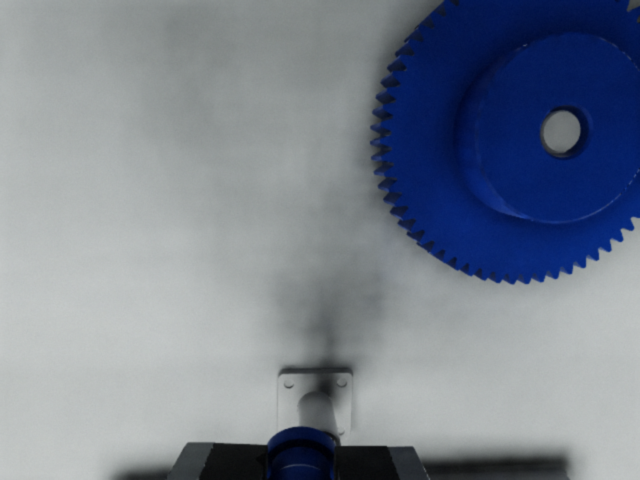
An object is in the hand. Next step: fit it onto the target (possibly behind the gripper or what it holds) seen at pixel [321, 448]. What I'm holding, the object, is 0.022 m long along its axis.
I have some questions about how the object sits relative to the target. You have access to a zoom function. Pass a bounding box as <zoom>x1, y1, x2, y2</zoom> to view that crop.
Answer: <zoom>200, 330, 350, 480</zoom>
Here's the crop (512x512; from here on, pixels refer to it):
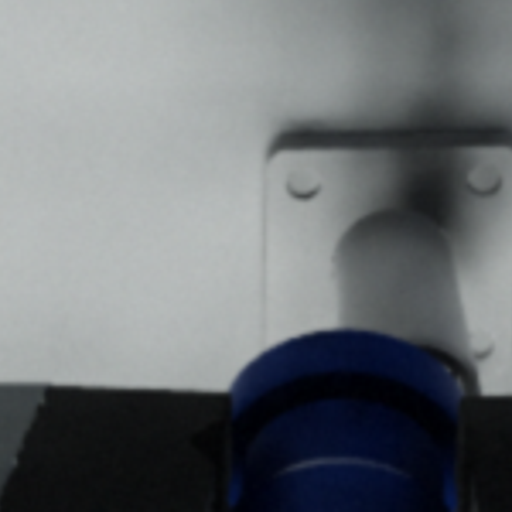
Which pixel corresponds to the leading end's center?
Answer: (345, 422)
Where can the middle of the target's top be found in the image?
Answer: (413, 403)
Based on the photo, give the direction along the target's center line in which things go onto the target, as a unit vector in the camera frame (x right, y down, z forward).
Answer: [-0.09, -0.18, 0.98]
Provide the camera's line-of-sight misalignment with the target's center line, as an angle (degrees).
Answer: 36°
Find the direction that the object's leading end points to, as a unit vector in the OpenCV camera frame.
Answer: [-0.01, -0.35, 0.94]
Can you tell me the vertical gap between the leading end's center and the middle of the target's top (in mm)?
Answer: 1 mm
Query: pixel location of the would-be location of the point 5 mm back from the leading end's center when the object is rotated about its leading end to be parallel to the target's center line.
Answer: (349, 480)
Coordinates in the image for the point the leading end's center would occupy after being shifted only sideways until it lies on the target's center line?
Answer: (415, 418)
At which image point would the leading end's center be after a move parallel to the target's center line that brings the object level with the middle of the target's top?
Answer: (344, 406)
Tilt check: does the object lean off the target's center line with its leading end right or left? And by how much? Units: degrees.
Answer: right, 5°
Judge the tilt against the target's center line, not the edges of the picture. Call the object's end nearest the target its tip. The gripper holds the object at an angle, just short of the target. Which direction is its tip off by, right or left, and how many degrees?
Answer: Right, 5 degrees
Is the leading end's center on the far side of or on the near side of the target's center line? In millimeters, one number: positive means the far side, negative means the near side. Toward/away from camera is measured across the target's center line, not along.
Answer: 0
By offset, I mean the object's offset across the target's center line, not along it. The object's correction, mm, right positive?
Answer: 4 mm
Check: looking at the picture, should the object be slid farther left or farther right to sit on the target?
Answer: Farther right
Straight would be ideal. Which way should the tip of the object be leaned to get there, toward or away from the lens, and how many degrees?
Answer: Away from the lens, 10°
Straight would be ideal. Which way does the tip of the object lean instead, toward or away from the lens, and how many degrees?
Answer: Toward the lens, 10°
